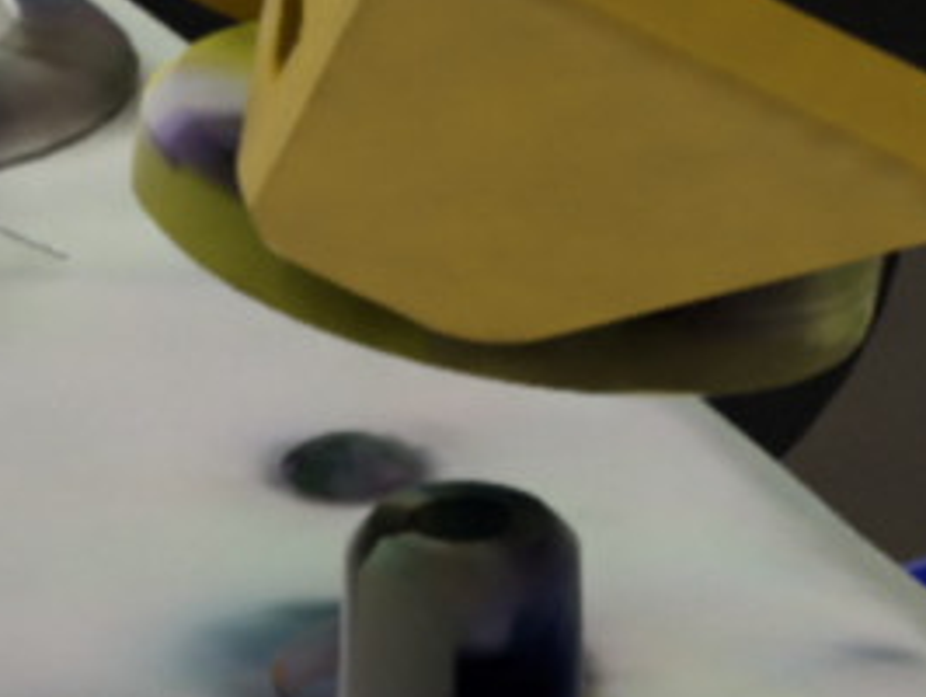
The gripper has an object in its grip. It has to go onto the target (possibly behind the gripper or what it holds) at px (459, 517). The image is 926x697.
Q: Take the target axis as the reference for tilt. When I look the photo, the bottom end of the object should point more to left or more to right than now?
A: right

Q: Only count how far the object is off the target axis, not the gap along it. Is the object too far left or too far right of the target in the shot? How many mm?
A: Right, 1.9 mm

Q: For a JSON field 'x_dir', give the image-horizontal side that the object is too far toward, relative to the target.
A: right

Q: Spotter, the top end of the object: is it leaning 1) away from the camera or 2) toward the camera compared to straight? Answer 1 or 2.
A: 1

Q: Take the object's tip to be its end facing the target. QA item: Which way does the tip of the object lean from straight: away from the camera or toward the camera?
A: The tip leans 2.2° toward the camera.

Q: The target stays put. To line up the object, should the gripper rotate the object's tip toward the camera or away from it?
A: Rotate the tip 2.2° away from the camera.

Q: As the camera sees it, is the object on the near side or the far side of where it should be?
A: the near side

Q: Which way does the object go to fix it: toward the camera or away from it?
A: Away from the camera, 1.3 mm.

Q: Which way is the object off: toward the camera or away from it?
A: Toward the camera, 1.3 mm.
